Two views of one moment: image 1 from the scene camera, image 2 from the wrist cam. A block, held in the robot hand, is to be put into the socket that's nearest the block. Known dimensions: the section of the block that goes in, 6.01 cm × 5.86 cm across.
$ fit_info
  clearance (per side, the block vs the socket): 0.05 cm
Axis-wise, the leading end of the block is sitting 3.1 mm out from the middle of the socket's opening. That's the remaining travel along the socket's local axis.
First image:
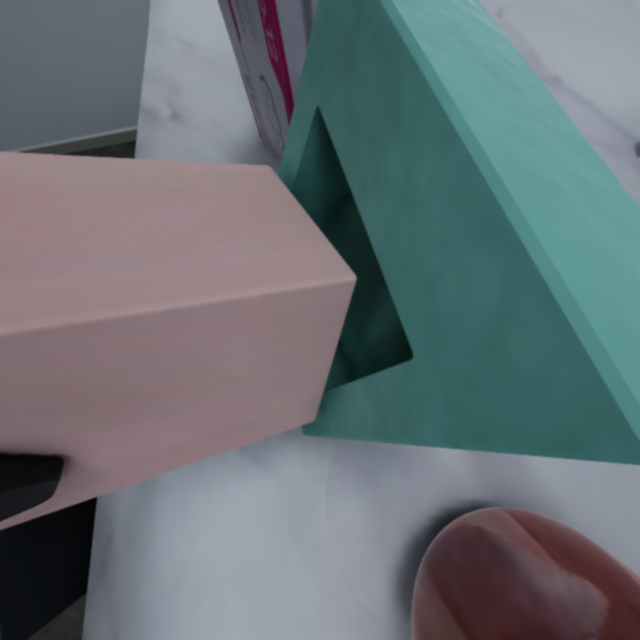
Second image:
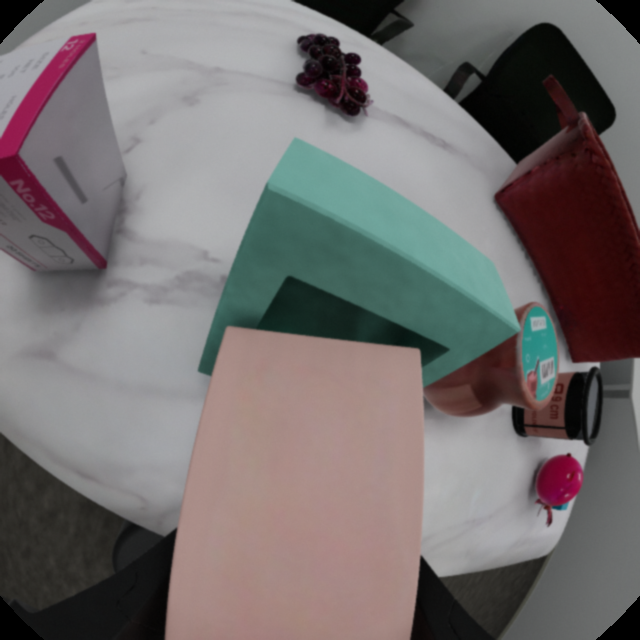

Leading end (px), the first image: [293, 295]
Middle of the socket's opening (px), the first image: [311, 284]
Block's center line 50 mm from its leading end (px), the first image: [105, 324]
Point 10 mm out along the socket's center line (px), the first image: [279, 286]
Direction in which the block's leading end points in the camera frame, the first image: [0.91, -0.18, 0.37]
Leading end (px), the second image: [319, 376]
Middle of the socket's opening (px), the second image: [333, 360]
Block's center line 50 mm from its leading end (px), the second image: [303, 511]
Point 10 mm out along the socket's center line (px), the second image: [331, 385]
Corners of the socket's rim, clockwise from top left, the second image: [287, 274], [452, 349], [357, 404], [233, 366]
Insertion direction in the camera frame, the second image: [0.09, -0.78, 0.62]
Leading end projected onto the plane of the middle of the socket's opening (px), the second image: [320, 369]
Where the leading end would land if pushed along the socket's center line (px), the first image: [302, 295]

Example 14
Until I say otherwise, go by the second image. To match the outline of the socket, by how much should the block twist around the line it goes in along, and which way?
Clockwise, 24°.

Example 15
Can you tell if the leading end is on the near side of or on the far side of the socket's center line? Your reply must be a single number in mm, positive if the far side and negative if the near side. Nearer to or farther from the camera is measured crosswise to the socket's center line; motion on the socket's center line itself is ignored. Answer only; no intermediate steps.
7.7

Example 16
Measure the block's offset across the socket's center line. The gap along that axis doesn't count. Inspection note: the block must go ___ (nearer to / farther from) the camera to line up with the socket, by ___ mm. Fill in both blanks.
Nearer to, 7.7 mm

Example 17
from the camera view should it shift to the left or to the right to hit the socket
to the right

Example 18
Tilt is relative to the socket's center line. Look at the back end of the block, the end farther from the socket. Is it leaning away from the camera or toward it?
Away

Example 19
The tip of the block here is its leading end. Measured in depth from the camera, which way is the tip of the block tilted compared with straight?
Toward the camera
